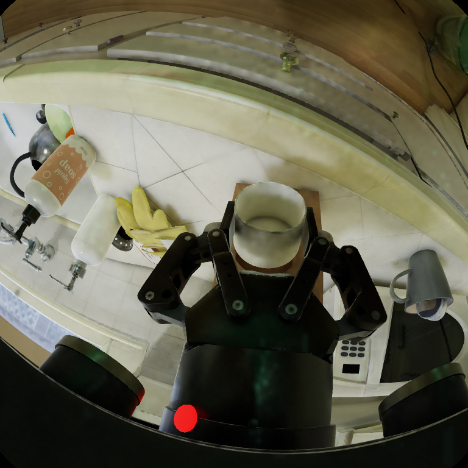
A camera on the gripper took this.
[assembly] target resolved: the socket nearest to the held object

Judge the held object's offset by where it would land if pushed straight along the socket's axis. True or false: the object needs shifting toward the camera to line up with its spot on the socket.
False
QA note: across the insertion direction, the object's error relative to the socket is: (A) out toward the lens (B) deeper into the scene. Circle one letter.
A
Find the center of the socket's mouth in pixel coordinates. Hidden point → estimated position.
(265, 248)
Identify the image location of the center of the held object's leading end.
(266, 241)
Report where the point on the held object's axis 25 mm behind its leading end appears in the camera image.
(268, 226)
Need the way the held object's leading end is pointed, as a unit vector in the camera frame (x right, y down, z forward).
[0.07, 0.52, 0.85]
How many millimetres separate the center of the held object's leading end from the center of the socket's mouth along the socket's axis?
25.4 mm
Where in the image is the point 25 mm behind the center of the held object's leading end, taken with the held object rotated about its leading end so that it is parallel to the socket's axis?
(268, 225)
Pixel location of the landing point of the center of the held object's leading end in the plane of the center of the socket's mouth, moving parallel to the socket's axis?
(264, 253)
